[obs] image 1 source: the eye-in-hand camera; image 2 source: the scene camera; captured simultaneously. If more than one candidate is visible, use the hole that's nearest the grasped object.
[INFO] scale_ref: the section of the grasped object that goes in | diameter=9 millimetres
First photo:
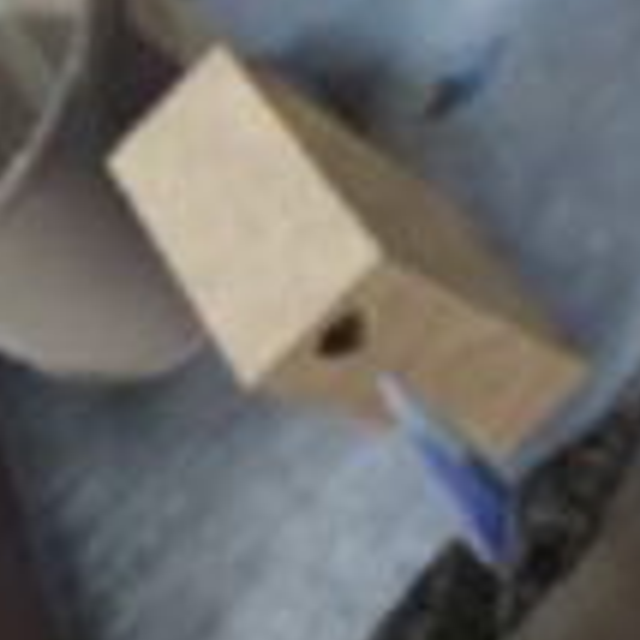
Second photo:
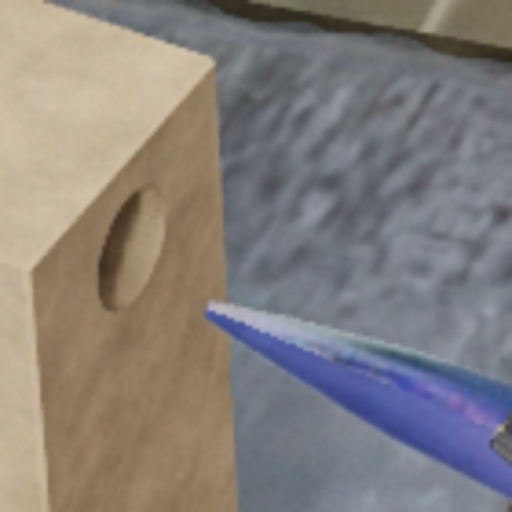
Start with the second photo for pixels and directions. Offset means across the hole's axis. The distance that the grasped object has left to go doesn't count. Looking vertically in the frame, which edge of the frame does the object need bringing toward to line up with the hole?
The top edge
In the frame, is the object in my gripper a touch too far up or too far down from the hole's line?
down
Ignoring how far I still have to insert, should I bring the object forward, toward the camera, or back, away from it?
I should bring it forward.
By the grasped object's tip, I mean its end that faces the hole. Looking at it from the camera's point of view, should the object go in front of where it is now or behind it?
front
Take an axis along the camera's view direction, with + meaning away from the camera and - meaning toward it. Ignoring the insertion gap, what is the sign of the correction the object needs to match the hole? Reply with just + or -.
-
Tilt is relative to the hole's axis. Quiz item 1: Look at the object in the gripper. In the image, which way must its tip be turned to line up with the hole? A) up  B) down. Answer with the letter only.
B
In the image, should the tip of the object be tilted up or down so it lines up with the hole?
down
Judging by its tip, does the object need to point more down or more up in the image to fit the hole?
down
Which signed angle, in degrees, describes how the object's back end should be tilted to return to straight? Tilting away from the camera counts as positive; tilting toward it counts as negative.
-6.5°
